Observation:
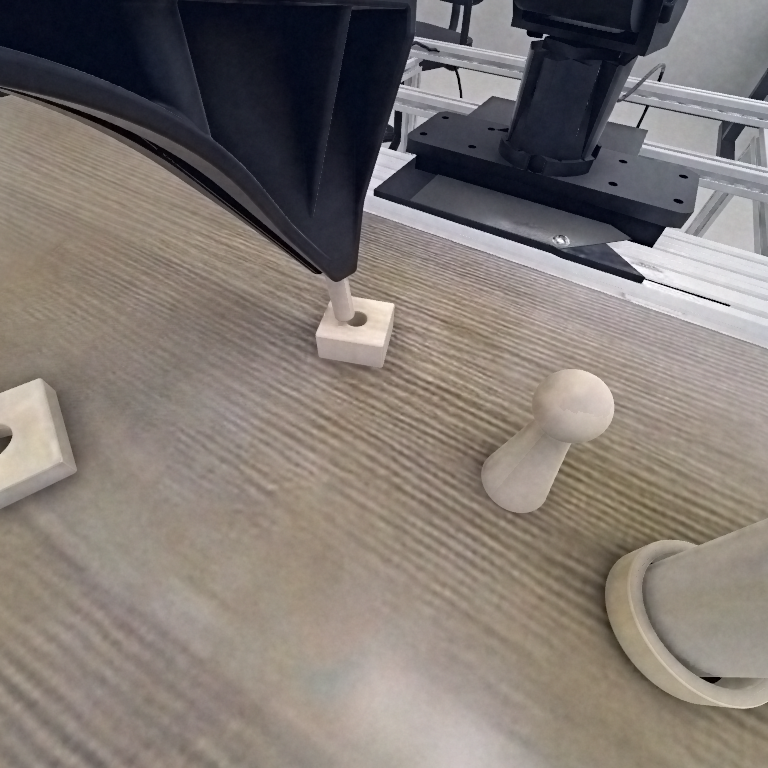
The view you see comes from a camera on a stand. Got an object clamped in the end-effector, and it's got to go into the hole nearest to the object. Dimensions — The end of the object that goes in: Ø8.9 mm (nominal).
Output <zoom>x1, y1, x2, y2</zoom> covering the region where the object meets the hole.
<zoom>310, 270, 410, 370</zoom>
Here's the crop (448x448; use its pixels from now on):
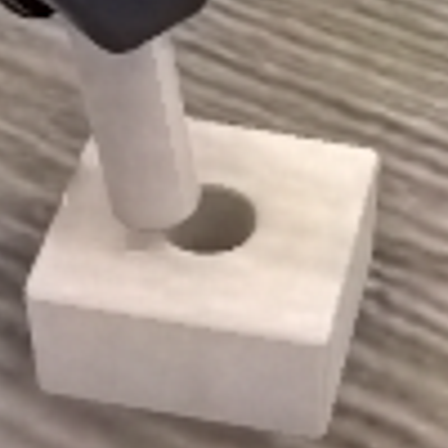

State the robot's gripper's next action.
Tilt the object's top 7° right and 2° towards the camera, pivoting on its leading end. Move the object 5.0 mm right and 1.8 mm away from the camera. Then slide it straight in.
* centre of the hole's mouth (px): [207, 216]
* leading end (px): [156, 204]
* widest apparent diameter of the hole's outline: 97 px
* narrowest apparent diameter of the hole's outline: 67 px
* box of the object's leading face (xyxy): [111, 174, 200, 234]
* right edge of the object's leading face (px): [200, 198]
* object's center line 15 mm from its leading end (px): [128, 79]
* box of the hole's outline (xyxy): [158, 183, 255, 250]
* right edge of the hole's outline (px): [256, 214]
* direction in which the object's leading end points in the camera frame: [0.09, 0.62, 0.78]
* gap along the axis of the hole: 3.5 mm
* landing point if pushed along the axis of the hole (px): [157, 230]
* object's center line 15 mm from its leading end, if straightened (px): [148, 81]
